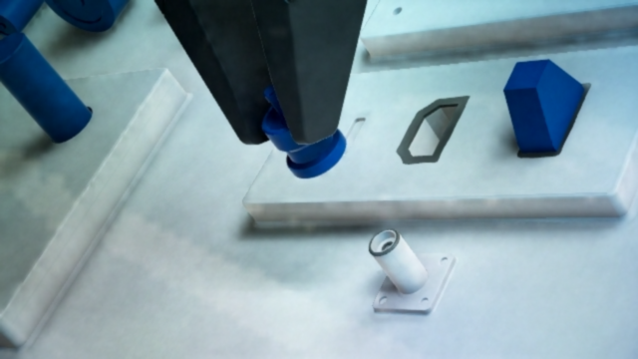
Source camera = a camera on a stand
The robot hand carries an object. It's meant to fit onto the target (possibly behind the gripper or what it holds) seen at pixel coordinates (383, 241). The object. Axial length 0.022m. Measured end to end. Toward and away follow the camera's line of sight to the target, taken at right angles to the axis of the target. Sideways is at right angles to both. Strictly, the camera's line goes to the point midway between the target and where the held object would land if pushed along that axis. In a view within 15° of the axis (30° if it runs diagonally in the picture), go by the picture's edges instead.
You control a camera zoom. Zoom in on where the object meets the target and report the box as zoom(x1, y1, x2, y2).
zoom(150, 40, 420, 310)
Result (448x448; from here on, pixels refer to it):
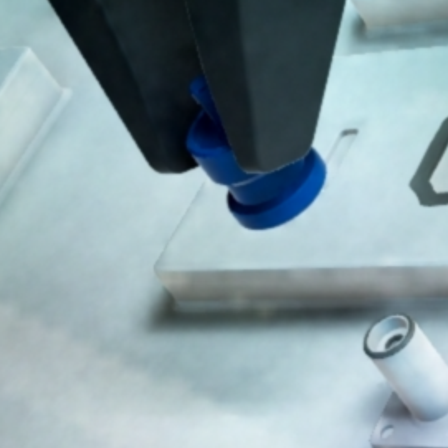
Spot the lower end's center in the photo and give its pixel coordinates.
(282, 193)
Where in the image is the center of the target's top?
(387, 333)
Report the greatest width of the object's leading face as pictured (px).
105
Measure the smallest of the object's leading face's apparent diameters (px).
56
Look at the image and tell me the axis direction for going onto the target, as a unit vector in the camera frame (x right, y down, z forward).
[0.50, 0.67, 0.55]
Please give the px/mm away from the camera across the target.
4.2
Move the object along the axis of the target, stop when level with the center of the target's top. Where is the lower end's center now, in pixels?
(373, 316)
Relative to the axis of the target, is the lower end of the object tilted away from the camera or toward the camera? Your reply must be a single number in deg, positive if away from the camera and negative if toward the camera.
0
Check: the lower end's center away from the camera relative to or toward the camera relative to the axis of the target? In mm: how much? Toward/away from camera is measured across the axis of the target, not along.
5.4 mm away
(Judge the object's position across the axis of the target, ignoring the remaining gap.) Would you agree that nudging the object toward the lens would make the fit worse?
No
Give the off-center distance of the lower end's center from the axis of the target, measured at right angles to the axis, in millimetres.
5.4
